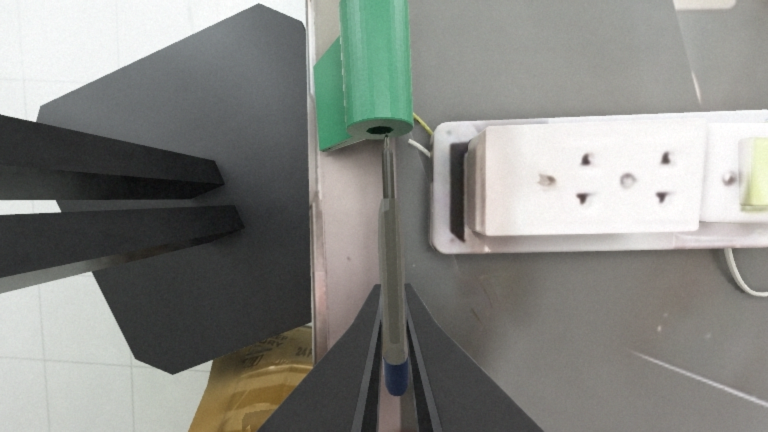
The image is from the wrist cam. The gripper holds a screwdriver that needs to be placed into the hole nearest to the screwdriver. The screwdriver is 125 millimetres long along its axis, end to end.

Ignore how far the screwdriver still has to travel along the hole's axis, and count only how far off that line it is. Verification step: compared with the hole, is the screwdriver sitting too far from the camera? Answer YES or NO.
NO
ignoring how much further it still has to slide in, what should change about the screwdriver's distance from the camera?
make it farther
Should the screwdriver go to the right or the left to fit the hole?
It should go to the left.
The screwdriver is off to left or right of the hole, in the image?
Right
